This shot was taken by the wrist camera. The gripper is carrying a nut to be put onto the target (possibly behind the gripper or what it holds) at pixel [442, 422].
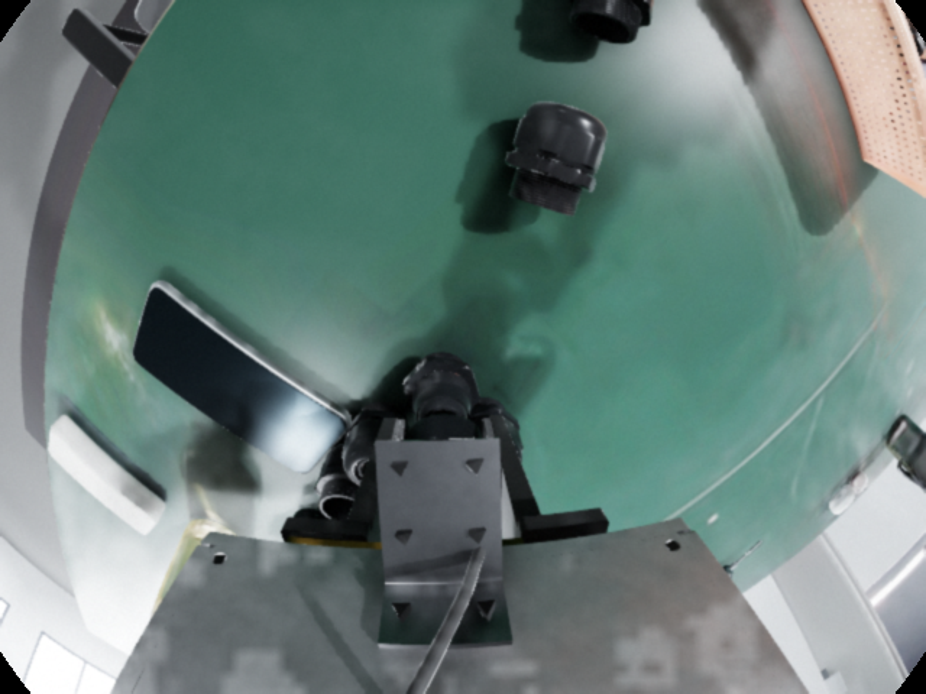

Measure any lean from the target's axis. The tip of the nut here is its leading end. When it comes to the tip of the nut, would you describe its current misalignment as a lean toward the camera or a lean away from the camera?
Toward

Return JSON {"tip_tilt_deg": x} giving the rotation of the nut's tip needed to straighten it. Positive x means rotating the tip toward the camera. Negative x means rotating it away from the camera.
{"tip_tilt_deg": -6}

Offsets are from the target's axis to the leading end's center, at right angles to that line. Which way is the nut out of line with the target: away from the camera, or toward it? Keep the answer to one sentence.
It is out of line away from the camera.
